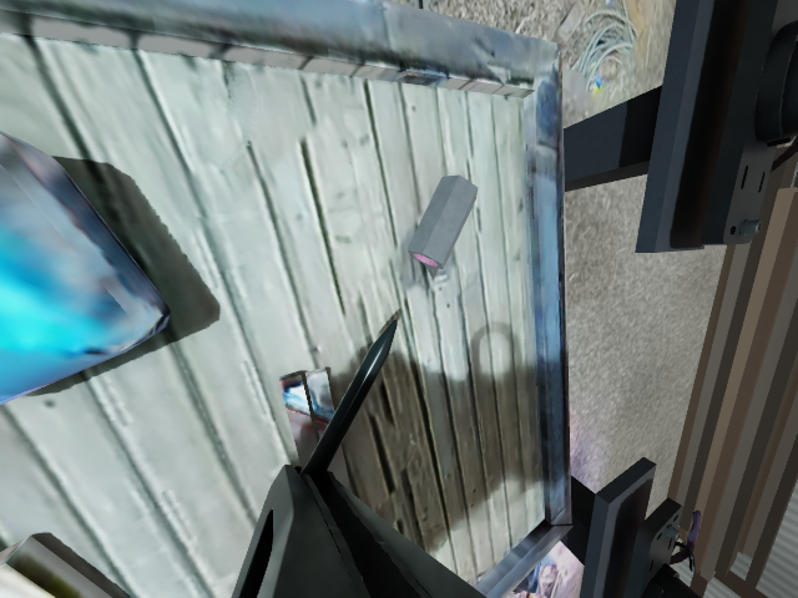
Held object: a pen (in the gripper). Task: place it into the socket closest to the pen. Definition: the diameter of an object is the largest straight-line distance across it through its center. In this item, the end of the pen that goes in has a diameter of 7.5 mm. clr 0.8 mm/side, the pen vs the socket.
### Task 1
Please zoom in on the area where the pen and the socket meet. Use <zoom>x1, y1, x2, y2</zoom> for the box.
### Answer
<zoom>290, 220, 500, 430</zoom>
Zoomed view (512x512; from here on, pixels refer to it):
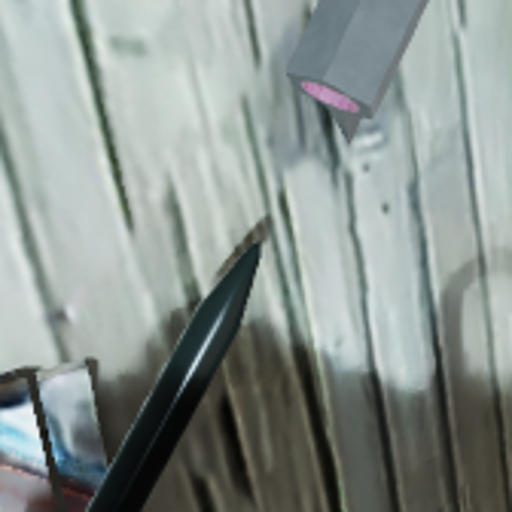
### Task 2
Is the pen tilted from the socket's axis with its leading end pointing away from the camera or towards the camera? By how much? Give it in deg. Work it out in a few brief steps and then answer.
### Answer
Leading end at (261, 239)
30 mm back along its center line: (168, 409)
If it were straight, that would be at (180, 410)
The difference has a component of 5.6 px towards the camera
At about 2.34 px/mm, that's 5.6 / 2.34 = 2.4 mm
Its tail end leans asin(2.4 / 30) = 5° that way, so its leading end points away from the camera
=> Away, 5°
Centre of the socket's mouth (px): (329, 96)
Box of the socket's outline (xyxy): [304, 83, 355, 109]
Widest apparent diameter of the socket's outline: 56 px
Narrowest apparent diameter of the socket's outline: 12 px
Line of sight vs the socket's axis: 77°
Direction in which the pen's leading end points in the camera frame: [0.48, -0.87, 0.11]
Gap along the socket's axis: 26.2 mm
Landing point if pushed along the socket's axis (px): (330, 92)
